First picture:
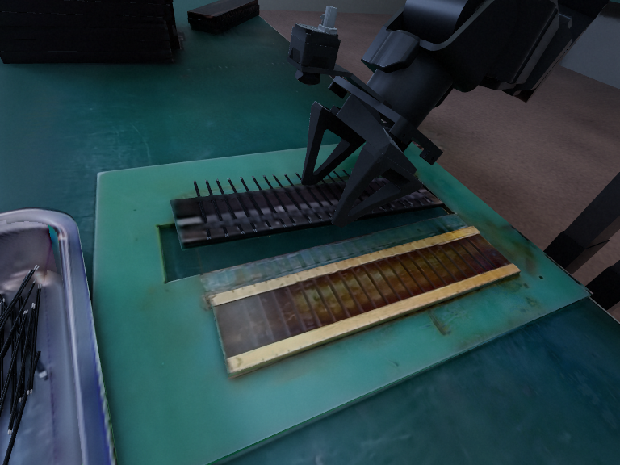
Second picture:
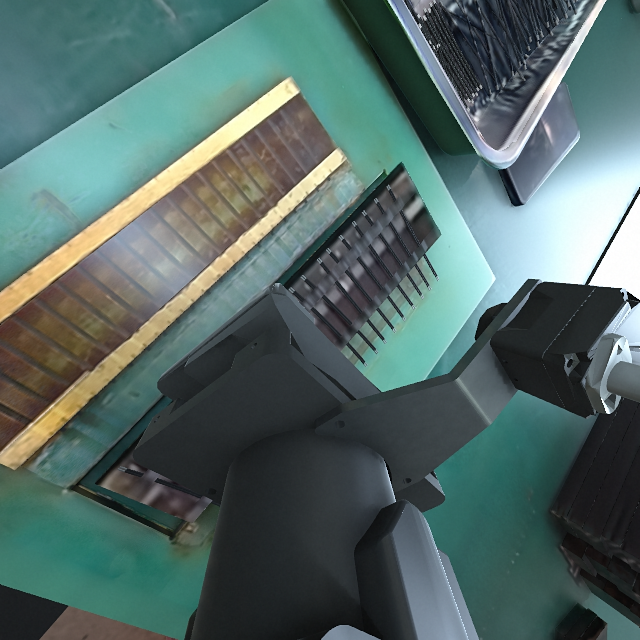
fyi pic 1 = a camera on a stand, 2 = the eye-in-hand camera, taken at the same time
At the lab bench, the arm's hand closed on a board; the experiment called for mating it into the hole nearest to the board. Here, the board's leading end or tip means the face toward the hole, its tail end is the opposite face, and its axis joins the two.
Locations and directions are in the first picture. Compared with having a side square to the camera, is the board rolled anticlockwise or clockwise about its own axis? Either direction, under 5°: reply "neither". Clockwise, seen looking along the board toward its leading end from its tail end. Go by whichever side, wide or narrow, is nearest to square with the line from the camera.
Anticlockwise
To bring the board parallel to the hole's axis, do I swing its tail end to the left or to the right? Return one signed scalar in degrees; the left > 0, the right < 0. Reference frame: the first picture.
2.2
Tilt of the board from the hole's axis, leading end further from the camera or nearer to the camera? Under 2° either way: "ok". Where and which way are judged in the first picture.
Nearer
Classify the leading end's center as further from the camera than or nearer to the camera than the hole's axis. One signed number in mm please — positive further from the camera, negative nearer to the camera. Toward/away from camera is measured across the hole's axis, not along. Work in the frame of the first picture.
-0.3
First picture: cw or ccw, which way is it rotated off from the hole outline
ccw
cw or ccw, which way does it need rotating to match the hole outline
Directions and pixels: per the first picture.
cw
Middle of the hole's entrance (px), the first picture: (319, 218)
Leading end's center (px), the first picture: (322, 204)
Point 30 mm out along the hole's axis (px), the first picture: (323, 195)
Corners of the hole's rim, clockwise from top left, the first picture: (157, 225), (417, 177), (453, 213), (166, 283)
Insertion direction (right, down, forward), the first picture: [-0.11, 0.71, 0.70]
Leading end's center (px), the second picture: (299, 334)
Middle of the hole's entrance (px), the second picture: (291, 331)
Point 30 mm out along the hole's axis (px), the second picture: (307, 336)
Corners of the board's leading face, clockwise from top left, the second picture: (399, 162), (439, 234), (192, 520), (95, 480)
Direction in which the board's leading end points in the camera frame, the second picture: [-0.43, -0.20, 0.88]
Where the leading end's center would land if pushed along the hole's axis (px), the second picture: (290, 331)
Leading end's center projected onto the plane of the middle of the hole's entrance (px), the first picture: (320, 219)
